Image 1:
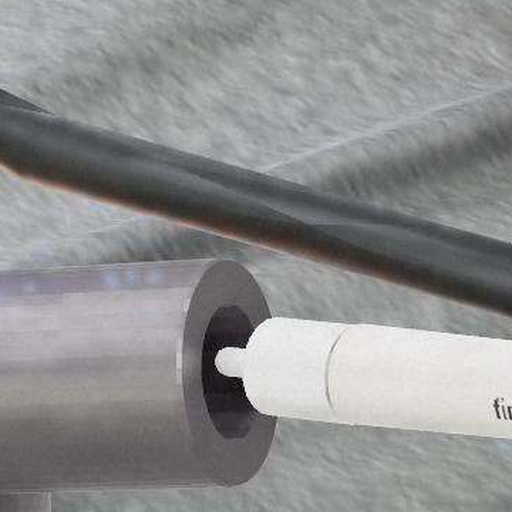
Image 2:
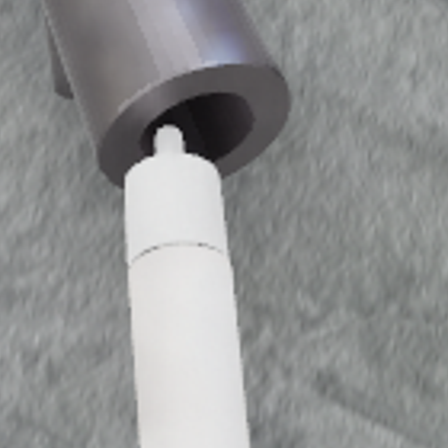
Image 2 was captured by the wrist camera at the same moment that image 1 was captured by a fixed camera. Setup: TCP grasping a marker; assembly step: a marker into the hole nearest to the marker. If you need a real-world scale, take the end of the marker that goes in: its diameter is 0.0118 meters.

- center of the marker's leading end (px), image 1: (218, 360)
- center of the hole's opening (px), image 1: (231, 372)
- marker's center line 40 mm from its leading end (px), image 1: (481, 388)
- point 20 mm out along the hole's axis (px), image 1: (379, 366)
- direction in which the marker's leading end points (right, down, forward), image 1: [-0.75, -0.04, 0.66]
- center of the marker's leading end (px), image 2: (168, 128)
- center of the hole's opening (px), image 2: (197, 134)
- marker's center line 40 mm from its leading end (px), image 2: (192, 416)
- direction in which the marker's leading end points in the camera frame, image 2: [-0.10, -0.76, 0.65]
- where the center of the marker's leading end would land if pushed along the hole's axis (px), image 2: (164, 118)
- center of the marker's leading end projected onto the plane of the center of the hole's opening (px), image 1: (206, 360)
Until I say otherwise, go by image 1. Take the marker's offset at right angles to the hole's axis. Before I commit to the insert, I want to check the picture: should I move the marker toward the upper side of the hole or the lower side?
Move it toward the lower side in the picture.
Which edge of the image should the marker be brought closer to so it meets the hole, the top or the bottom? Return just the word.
bottom
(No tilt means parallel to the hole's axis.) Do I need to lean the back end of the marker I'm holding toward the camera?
No.
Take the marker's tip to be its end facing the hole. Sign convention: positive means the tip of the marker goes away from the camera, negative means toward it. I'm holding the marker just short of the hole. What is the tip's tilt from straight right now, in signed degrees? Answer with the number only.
14
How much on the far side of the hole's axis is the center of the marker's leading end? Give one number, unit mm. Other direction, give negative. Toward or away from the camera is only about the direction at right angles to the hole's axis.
-7
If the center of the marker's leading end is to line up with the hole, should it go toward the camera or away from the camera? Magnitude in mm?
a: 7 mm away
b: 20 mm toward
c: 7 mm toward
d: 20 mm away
a
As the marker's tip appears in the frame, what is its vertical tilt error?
Tip tilted up
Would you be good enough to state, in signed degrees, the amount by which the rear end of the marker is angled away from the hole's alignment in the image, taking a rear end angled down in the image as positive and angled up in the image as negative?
+7°
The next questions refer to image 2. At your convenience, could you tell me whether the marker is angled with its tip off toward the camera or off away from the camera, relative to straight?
Away
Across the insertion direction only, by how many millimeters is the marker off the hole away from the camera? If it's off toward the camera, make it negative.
-6 mm
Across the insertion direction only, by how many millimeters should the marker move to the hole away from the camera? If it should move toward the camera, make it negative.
+6 mm
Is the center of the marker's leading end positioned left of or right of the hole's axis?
left
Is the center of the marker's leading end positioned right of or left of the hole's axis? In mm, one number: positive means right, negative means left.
-3
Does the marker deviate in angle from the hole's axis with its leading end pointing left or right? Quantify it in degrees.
right, 14°
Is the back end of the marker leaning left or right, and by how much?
Left, 14°
